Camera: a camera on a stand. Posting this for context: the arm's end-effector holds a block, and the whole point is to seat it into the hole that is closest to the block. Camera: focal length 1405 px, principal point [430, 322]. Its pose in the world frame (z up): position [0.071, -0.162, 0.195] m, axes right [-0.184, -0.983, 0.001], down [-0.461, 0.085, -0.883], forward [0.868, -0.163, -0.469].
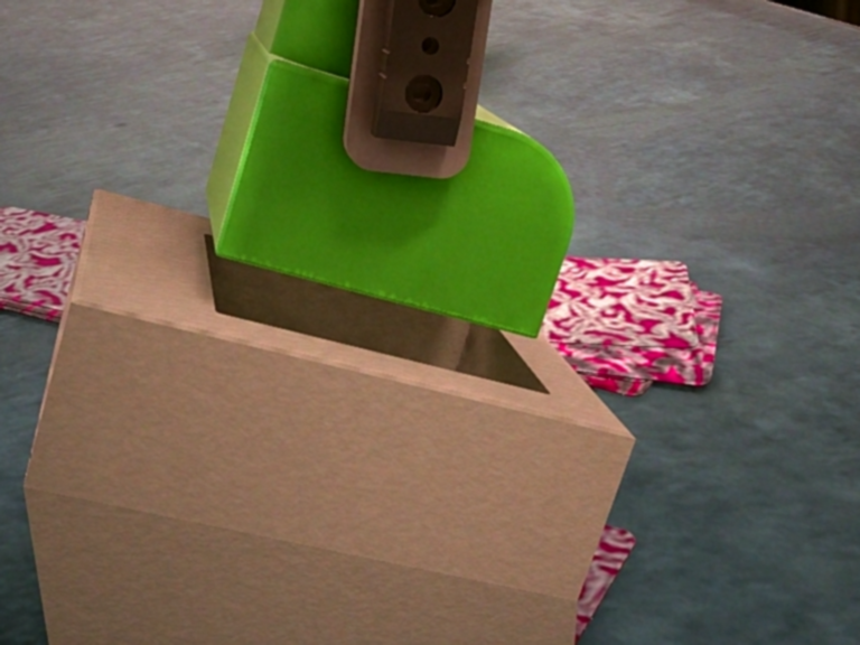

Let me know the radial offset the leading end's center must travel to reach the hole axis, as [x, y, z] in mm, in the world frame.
[-0.6, -3.8, -1.2]
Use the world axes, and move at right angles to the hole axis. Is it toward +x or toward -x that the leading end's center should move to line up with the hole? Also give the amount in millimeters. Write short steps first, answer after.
Move to the right ≈ 4.0 mm, along [-0.26, -0.92, -0.28]
Move away from the viewer ≈ 0.5 mm, along [0.95, -0.19, -0.26]
x: 4.0 × -0.26 + 0.5 × 0.95 = -0.6 mm
Final answer: -x, 0.6 mm
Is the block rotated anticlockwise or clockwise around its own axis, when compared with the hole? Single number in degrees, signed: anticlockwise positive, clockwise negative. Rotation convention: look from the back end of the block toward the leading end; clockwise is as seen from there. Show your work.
Across its leading end, its midline runs from [209, 220] to [501, 298]
Matched to the hole, that would run from [209, 220] to [501, 298]
So it's rolled about 0°
Final answer: 0
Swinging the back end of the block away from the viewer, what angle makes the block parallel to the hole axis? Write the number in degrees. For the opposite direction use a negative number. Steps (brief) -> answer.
Leading end at [359, 260]
10 mm back along its center line: [373, 214]
If it were straight, that would be at [373, 214]
The difference has a component of 0.0 px away from the viewer
At about 0.79 px/mm, that's 0.0 / 0.79 = 0.0 mm
Its back end leans asin(0.0 / 10) = 0° that way
Final answer: 0
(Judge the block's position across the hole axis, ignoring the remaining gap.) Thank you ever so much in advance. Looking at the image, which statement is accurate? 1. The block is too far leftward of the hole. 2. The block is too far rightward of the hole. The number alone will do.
1
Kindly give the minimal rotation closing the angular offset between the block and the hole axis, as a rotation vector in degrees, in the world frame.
[0, 0, 0]
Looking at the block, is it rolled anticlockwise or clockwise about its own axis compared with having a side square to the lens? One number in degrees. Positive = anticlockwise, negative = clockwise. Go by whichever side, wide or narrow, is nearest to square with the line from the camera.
11
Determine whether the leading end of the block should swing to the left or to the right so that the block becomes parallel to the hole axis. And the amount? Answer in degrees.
0°
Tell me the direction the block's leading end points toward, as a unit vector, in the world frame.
[-0.18, 0.34, -0.92]
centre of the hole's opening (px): [364, 308]
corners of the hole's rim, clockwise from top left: [203, 233], [479, 304], [552, 395], [215, 312]
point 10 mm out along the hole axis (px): [378, 262]
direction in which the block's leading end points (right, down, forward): [-0.30, 0.93, 0.22]
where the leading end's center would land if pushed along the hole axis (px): [346, 303]
